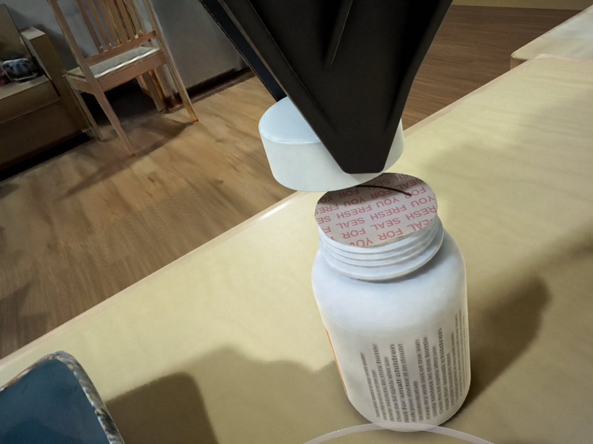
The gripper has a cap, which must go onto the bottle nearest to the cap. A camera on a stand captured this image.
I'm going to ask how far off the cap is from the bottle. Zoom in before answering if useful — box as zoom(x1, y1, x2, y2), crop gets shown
zoom(140, 80, 480, 420)
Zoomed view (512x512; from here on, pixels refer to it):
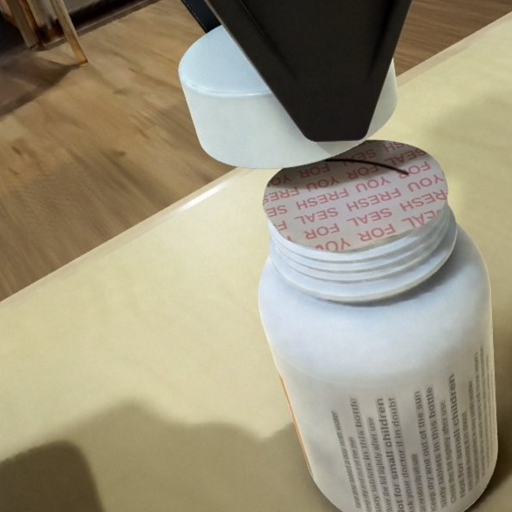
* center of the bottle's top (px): (350, 189)
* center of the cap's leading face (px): (295, 112)
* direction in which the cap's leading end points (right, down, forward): [0.25, 0.78, 0.57]
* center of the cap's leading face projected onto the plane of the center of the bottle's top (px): (302, 143)

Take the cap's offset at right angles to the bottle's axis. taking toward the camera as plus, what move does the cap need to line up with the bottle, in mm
+21.8 mm
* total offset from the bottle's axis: 0.0231 m
